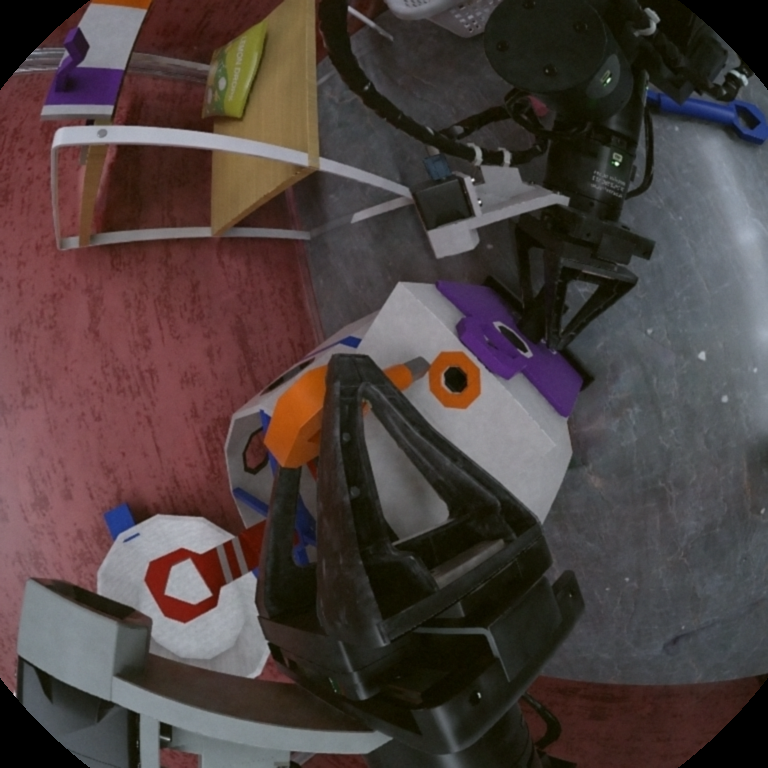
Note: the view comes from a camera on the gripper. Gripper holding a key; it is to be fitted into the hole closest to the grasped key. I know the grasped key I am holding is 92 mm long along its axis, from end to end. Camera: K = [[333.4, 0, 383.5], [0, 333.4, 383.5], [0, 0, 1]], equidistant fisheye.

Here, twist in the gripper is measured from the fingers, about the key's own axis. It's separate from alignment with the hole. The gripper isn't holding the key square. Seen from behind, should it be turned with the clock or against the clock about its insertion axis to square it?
It should be turned with the clock.
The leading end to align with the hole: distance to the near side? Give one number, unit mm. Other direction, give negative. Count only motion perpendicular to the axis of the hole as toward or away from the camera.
4
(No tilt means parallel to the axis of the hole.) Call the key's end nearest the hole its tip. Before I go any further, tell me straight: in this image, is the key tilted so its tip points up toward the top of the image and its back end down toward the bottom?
Yes
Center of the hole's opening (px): (453, 380)
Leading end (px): (424, 365)
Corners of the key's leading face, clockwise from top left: (423, 356), (432, 364), (426, 374), (416, 365)
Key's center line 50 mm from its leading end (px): (362, 395)
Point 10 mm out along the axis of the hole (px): (445, 384)
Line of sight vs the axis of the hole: 29 degrees
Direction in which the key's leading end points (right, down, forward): [0.60, -0.29, 0.75]
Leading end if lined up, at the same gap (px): (440, 386)
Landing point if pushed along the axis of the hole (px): (439, 360)
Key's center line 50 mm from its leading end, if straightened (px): (360, 385)
